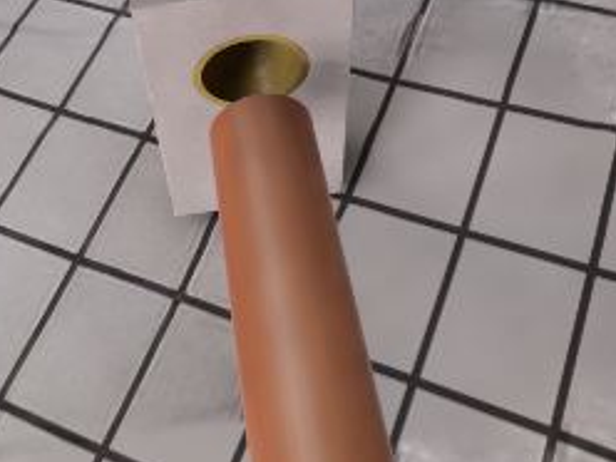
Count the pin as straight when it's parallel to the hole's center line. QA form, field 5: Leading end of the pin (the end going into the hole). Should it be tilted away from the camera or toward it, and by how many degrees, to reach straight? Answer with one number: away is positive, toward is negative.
-8°
